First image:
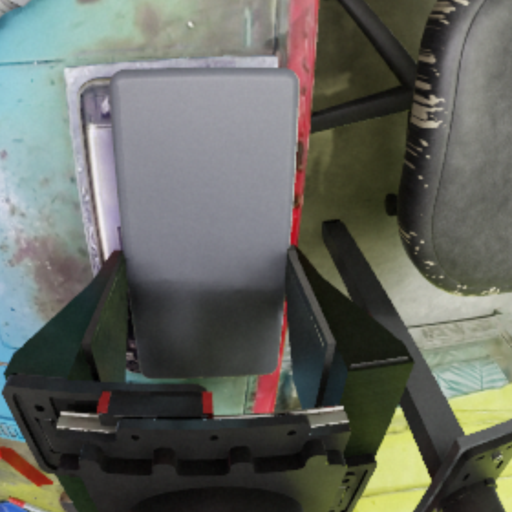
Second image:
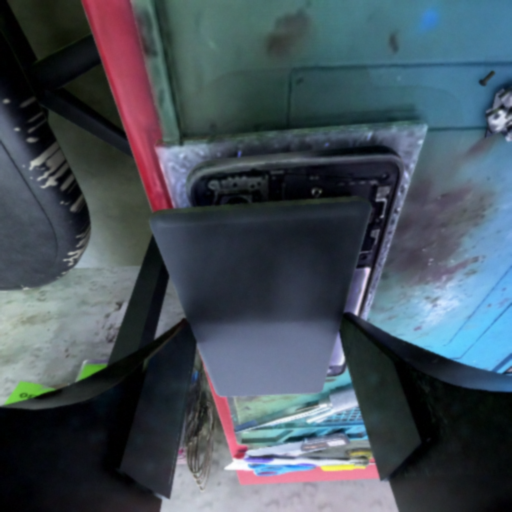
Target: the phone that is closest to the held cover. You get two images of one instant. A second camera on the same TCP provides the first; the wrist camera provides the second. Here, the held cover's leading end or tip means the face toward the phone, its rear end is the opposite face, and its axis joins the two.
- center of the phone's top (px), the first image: (171, 225)
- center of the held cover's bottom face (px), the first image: (206, 251)
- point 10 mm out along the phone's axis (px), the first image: (170, 236)
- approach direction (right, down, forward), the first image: [-0.03, -0.37, 0.93]
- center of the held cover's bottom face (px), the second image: (265, 331)
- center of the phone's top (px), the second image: (293, 331)
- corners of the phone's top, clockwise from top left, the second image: (218, 279), (373, 267), (344, 366), (241, 373)
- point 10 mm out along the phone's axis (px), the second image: (296, 348)
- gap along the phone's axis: 5.8 mm
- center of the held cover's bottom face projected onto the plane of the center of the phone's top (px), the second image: (264, 322)
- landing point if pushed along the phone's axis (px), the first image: (206, 245)

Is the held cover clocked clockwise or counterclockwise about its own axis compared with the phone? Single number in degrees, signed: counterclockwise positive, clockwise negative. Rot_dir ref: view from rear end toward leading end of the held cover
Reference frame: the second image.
-1

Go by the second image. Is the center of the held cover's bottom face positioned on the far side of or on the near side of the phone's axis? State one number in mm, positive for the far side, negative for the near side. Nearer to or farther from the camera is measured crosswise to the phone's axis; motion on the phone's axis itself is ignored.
-11.0

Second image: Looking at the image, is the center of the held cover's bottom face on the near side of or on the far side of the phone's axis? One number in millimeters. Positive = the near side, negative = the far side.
11.0

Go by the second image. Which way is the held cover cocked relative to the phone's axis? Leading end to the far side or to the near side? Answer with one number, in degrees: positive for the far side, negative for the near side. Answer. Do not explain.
-1

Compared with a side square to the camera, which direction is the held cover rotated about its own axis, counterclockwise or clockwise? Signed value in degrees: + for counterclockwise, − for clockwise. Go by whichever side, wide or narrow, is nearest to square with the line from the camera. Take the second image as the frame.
0

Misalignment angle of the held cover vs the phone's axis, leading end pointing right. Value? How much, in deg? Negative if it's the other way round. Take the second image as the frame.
1

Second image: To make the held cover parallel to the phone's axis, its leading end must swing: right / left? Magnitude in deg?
left, 1°

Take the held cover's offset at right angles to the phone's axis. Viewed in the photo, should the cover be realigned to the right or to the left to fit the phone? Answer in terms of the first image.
Left
